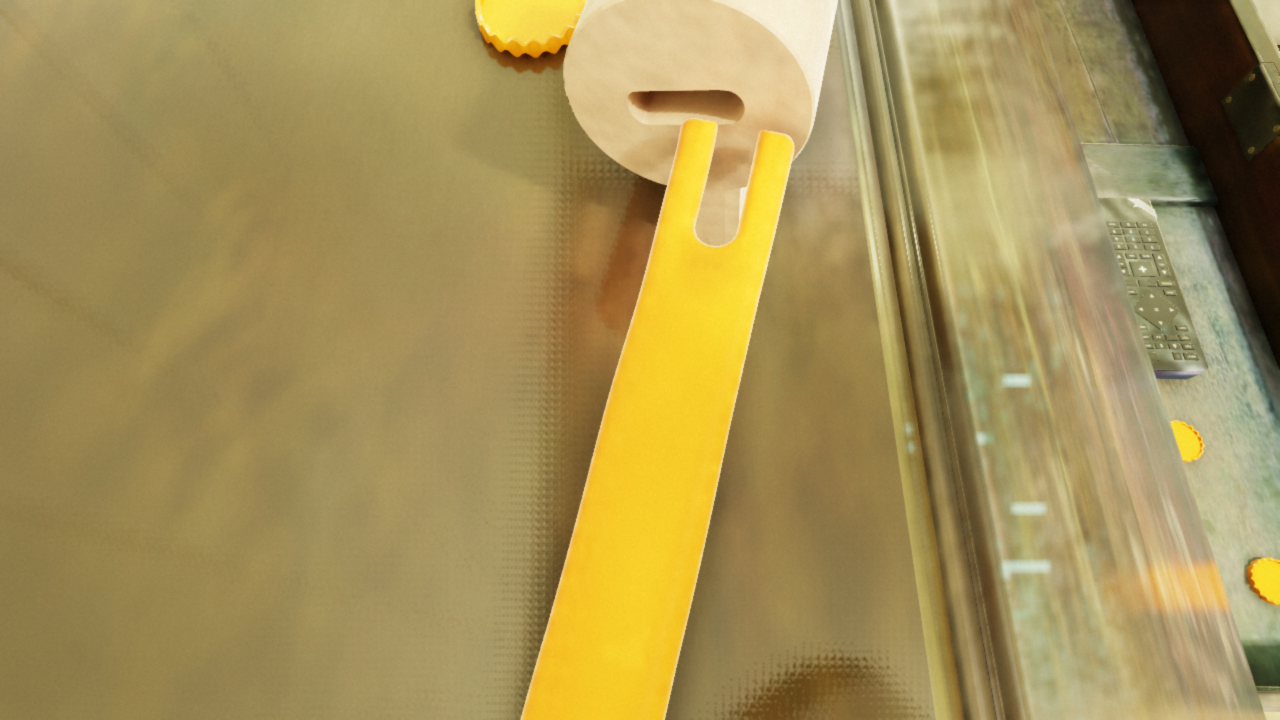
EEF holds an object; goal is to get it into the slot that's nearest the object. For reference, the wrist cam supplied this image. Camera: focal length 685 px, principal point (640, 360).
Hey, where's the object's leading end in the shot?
(739, 130)
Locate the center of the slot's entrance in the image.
(684, 108)
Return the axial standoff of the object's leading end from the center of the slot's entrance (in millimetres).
2.7
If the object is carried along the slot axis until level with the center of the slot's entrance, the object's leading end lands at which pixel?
(742, 119)
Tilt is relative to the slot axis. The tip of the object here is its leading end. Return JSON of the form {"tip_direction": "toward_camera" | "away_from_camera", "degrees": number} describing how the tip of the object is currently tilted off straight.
{"tip_direction": "toward_camera", "degrees": 7}
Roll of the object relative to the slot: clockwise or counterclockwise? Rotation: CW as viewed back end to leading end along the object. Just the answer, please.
Clockwise
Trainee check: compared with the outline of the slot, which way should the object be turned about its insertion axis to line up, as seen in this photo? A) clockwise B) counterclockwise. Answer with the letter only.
B
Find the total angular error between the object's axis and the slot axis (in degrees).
7
